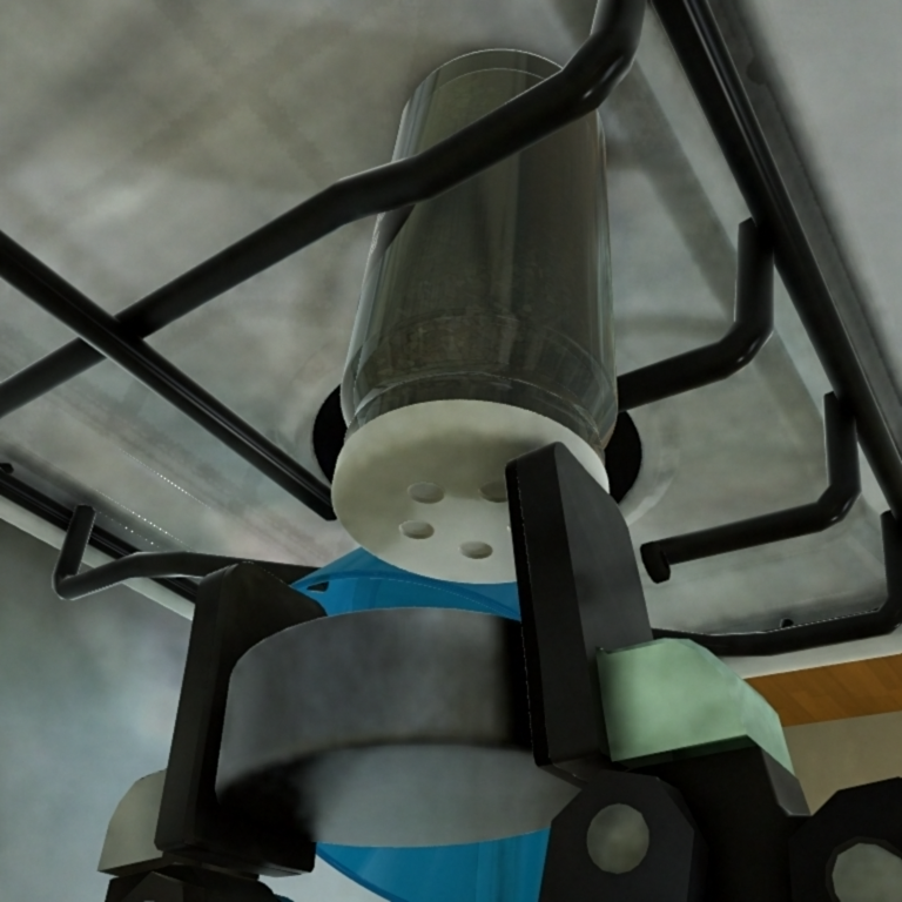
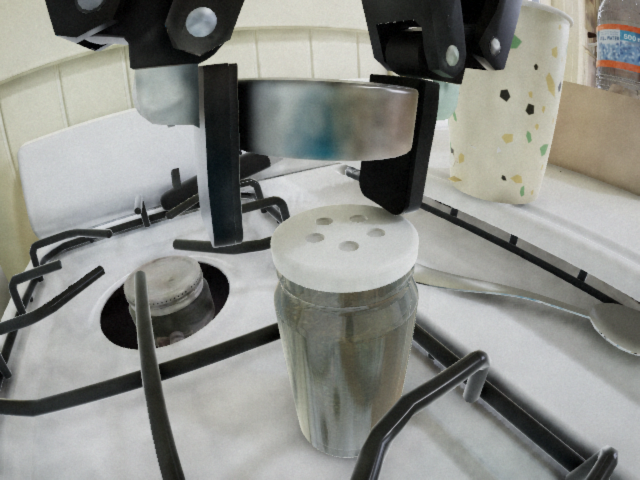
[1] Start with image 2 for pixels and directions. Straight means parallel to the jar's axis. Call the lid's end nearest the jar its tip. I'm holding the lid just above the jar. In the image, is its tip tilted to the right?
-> No
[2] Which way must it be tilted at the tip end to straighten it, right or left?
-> right
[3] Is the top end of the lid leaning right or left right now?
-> Right
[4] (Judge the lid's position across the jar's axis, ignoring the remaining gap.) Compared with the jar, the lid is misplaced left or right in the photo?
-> Left
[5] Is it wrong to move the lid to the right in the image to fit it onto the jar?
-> No
